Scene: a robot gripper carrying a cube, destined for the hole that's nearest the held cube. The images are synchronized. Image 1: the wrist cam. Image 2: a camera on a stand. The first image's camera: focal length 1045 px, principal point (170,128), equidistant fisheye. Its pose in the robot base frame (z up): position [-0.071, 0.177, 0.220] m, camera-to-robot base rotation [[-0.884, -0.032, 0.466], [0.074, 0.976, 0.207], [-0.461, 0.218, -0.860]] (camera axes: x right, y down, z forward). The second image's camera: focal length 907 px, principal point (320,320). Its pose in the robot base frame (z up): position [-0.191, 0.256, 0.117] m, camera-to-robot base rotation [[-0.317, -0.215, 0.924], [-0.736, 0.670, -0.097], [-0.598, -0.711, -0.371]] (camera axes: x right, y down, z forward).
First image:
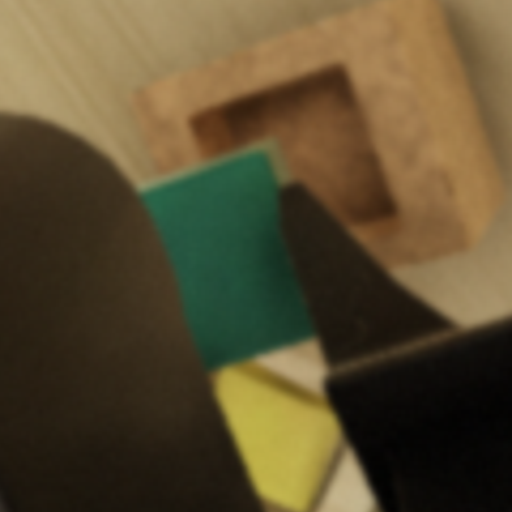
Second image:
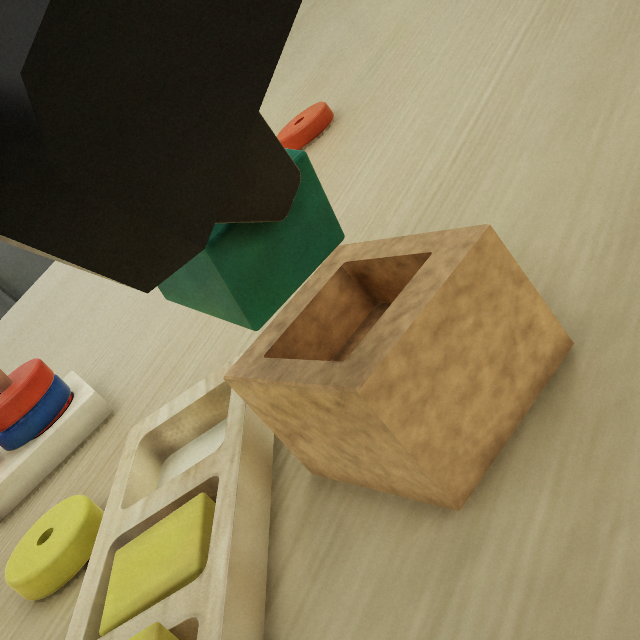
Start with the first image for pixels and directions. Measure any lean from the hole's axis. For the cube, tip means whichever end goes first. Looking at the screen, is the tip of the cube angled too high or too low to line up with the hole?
Too low
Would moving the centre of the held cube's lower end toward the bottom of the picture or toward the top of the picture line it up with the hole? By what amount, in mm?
10 mm up
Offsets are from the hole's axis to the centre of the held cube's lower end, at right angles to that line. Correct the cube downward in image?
No
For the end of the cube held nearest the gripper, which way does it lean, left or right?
right
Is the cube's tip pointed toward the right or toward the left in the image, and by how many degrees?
Toward the left, 17°
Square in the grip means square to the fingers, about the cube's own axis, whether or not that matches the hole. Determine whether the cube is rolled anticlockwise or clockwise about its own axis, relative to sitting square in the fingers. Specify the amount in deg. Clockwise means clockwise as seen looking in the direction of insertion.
0 degrees
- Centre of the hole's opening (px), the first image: (292,171)
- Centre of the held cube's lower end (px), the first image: (220,247)
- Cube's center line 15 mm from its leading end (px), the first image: (208,263)
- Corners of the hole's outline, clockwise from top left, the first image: (186,116), (343,61), (403,230), (244,271)
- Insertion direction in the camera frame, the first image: [0.46, -0.22, 0.86]
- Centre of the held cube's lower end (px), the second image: (254,270)
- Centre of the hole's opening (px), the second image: (344,306)
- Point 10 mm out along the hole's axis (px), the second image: (318,275)
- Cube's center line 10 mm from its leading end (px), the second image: (236,237)
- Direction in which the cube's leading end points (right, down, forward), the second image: [0.37, 0.70, 0.61]
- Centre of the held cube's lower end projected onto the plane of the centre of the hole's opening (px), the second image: (303,327)
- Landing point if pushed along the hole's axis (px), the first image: (260,217)
